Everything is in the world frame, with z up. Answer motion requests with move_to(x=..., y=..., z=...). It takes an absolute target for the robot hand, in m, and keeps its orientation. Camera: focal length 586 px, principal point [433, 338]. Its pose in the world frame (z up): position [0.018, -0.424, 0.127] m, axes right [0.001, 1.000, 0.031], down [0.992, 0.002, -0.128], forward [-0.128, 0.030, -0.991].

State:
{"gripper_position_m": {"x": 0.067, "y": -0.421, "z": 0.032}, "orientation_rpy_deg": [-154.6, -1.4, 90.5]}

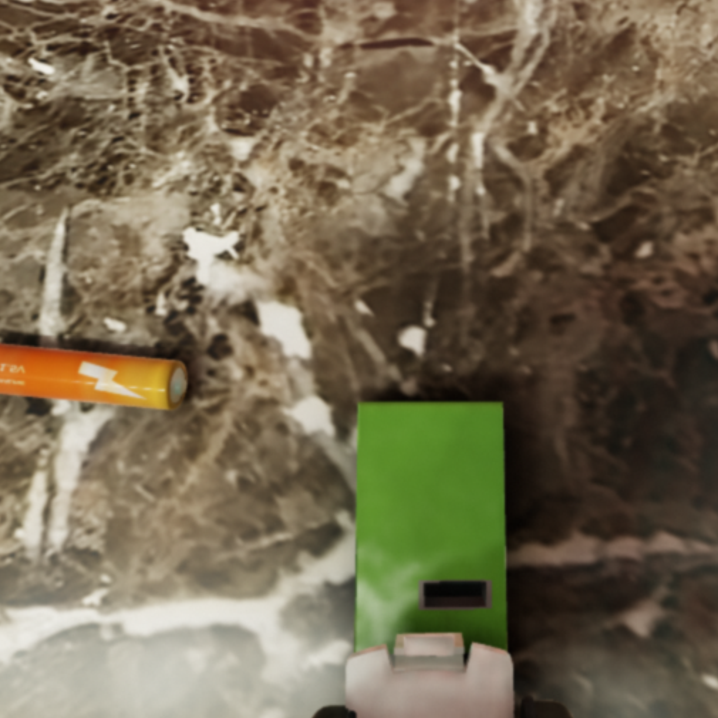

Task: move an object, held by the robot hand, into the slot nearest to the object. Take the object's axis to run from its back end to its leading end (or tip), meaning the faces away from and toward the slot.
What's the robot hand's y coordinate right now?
-0.421 m
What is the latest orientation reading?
[-154.6, -1.4, 90.5]
